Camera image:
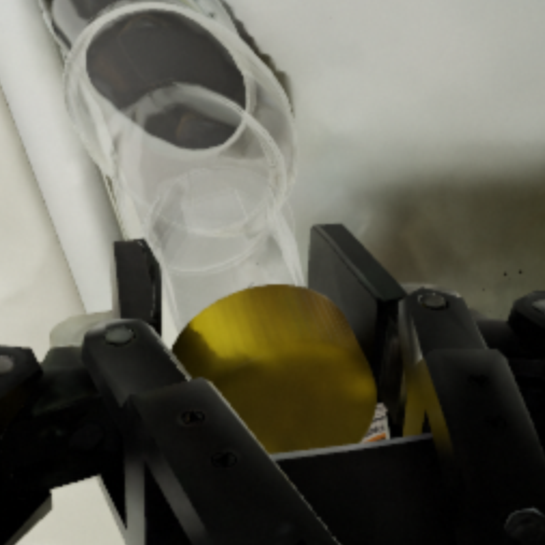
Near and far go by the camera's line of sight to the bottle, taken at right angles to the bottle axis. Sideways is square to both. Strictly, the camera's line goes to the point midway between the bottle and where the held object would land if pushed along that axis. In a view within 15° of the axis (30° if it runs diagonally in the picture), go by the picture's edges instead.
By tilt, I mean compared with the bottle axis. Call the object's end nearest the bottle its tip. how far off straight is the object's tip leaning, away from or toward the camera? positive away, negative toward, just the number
-2.4°
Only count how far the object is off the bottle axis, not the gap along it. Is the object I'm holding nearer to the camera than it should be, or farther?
It's farther than it should be.
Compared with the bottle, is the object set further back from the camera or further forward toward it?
Further back
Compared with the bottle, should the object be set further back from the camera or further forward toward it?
Further forward
